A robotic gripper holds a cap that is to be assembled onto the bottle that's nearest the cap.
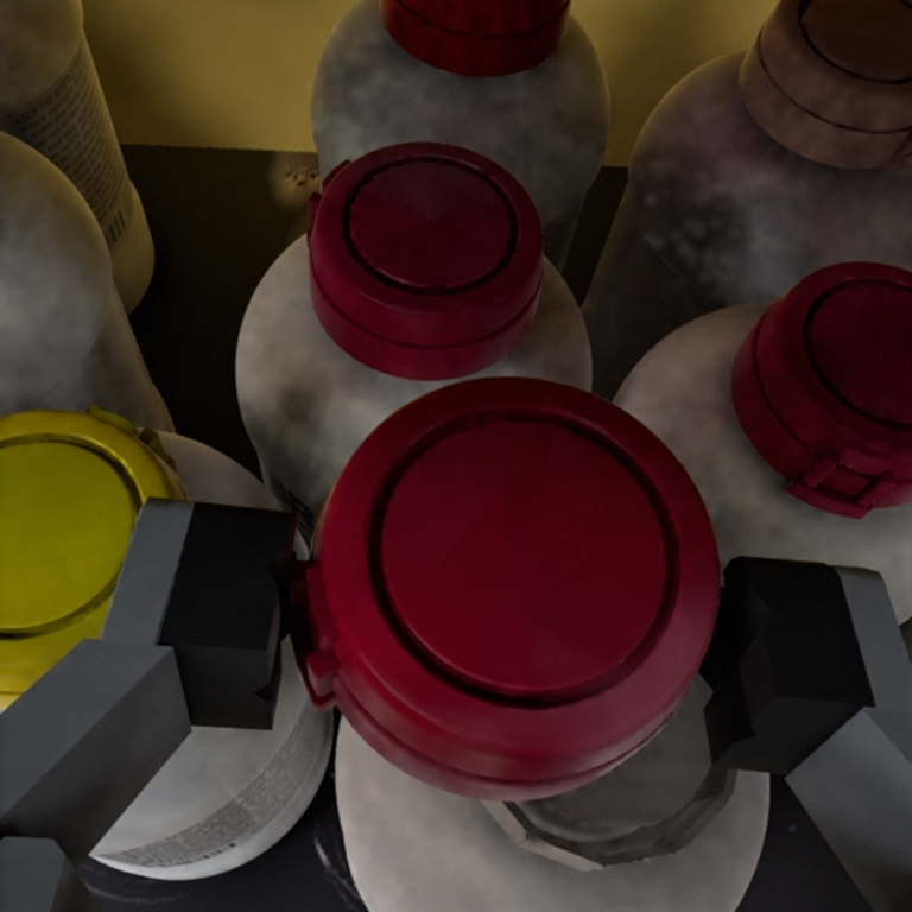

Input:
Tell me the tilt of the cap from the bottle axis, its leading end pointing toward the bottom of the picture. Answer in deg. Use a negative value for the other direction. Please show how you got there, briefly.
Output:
Leading end at (490, 603)
10 mm back along its center line: (503, 574)
If it were straight, that would be at (502, 574)
The difference has a component of 0.7 px toward the bottom of the picture
At about 8.95 px/mm, that's 0.7 / 8.95 = 0.1 mm
Its tail end leans asin(0.1 / 10) = 1° that way, so its leading end points toward the top of the picture
Answer: -1

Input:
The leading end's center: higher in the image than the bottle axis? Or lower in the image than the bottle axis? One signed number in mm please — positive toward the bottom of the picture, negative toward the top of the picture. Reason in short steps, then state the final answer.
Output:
Leading end at (490, 603), bottle at (609, 708)
Gap along the axis ≈ 26.4 mm
Pushed straight on, it lands at (466, 661)
Its miss has a component of 44.5 px toward the top of the picture
Scale that way ≈ 7.15 px/mm
Offset = 44.5 / 7.15 = 6.2 mm
Answer: -6.2

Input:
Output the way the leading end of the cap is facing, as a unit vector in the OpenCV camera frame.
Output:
[-0.10, 0.44, 0.89]

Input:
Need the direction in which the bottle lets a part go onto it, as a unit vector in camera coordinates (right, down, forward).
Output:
[-0.09, 0.45, 0.89]
